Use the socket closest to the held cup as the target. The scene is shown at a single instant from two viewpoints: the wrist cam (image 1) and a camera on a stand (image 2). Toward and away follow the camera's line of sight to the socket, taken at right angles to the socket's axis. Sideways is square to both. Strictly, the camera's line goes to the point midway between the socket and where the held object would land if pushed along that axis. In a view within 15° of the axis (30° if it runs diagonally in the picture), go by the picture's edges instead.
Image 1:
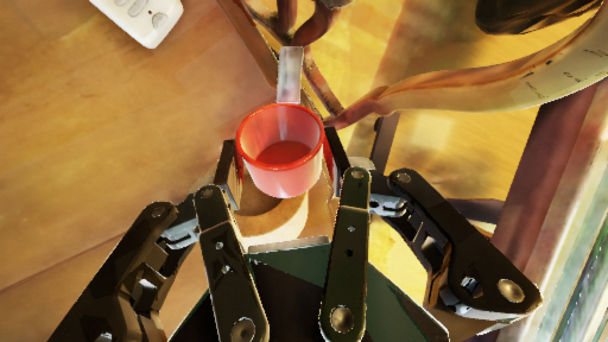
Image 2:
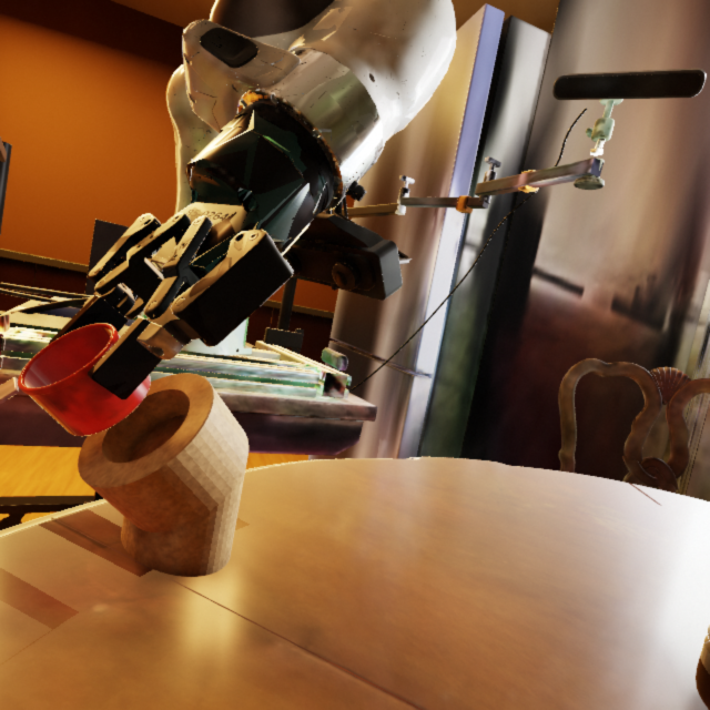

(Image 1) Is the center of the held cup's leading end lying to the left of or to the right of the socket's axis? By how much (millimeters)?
right, 25 mm
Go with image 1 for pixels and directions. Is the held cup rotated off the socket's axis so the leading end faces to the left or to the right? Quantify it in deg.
right, 1 degree
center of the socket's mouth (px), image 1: (253, 184)
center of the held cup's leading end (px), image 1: (286, 166)
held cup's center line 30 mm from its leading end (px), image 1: (281, 138)
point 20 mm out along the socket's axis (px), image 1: (247, 168)
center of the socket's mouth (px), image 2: (146, 423)
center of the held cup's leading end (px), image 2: (109, 401)
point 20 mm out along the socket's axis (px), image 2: (123, 398)
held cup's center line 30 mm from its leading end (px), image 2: (74, 362)
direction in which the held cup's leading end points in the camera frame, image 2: [0.29, 0.73, 0.62]
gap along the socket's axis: 11 mm
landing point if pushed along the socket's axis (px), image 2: (121, 414)
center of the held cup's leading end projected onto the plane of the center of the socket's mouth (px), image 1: (287, 175)
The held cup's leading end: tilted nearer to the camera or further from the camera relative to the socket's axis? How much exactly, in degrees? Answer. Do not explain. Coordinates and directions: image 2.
further, 1 degree
